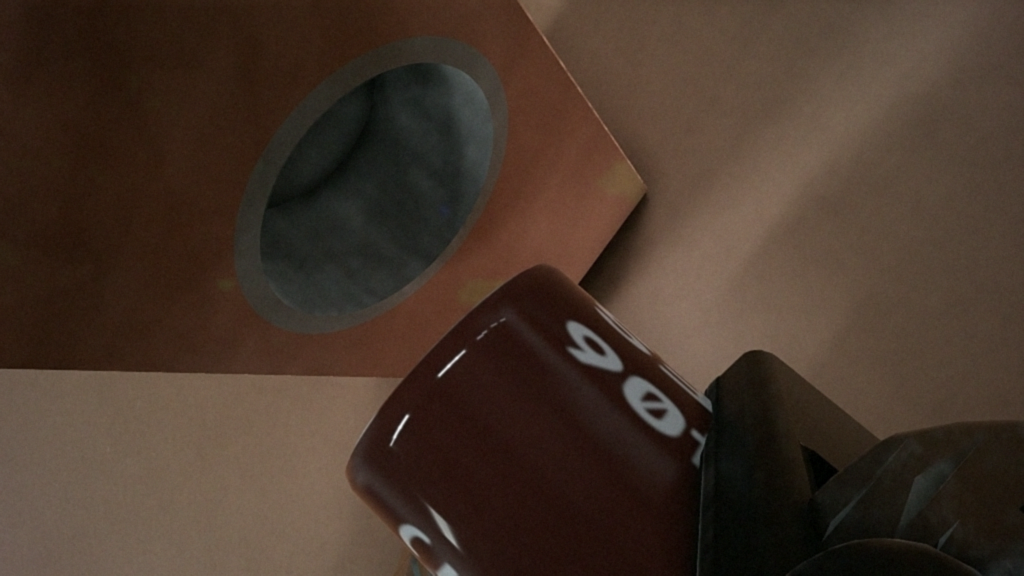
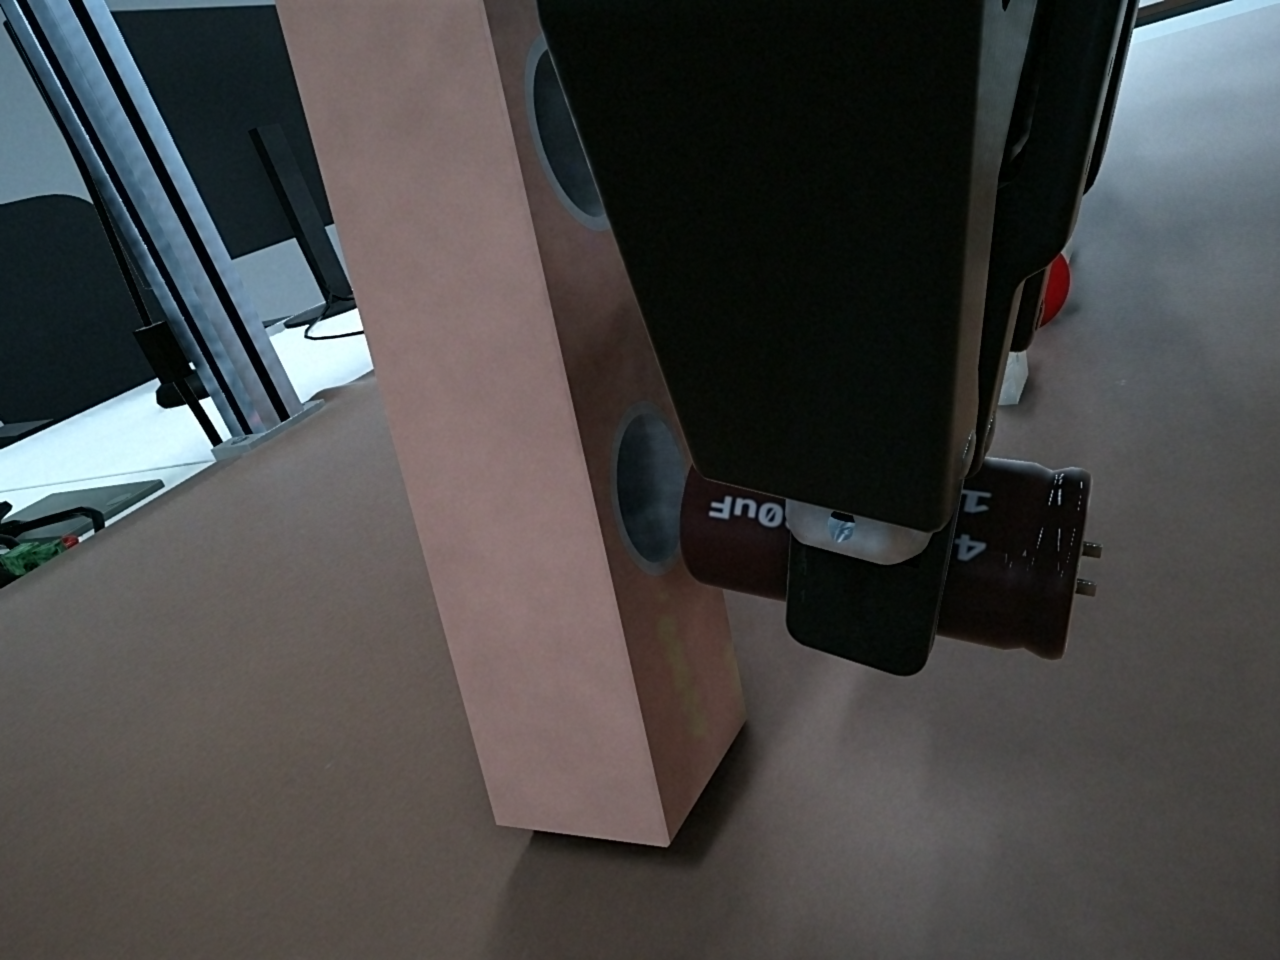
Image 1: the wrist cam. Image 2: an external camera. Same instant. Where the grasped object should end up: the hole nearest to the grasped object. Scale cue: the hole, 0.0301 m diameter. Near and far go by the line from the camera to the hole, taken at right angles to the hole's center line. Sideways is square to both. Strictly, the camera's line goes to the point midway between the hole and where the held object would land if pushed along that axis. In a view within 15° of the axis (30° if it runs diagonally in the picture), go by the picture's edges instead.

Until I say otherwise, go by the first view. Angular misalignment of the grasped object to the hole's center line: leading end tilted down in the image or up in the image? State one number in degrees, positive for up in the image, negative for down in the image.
+2

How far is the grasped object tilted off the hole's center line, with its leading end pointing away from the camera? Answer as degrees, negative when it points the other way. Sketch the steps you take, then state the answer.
If it were straight, the grasped object would be seen about 67° from end-on
It's seen about 80° from end-on
Its rear end leans 80 - 67 = 13° away from the camera, so its leading end points toward the camera
Final answer: -13

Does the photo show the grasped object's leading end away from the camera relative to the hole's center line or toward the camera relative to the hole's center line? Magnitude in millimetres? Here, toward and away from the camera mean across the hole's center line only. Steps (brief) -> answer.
The first view: leading end at (451, 367), hole at (391, 200)
The second view: leading end at (712, 504), hole at (653, 487)
Let g be the gap along the axis, d the offset away from the first view's camera, and s the offset downward in the first view
s ≈ 8.8 mm
In the first view it looks 14.8 mm out along the axis: 0.81 g + 0.59 d - 0.05 s = 14.8
In the second view it looks 4.0 mm across the axis (down is positive): 1.0 d + 0.02 s = 4.0
Solving: g = 16.0 mm, d = 3.8 mm
Final answer: 3.8 mm away

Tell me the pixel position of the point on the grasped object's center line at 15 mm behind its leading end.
(563, 474)

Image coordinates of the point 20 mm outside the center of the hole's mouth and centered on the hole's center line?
(529, 313)

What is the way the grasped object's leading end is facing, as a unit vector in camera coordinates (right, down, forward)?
[-0.73, -0.65, 0.19]

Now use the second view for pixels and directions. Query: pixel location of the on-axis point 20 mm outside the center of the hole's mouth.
(747, 479)

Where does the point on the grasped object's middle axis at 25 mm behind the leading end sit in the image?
(847, 527)

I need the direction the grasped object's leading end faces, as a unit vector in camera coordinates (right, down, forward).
[-0.87, -0.14, 0.48]

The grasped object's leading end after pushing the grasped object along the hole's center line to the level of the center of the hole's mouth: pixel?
(635, 510)

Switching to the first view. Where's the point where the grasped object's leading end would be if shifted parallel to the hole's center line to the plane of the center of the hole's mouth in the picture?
(352, 276)

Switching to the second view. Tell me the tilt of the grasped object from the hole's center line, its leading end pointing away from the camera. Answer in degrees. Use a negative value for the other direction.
+1
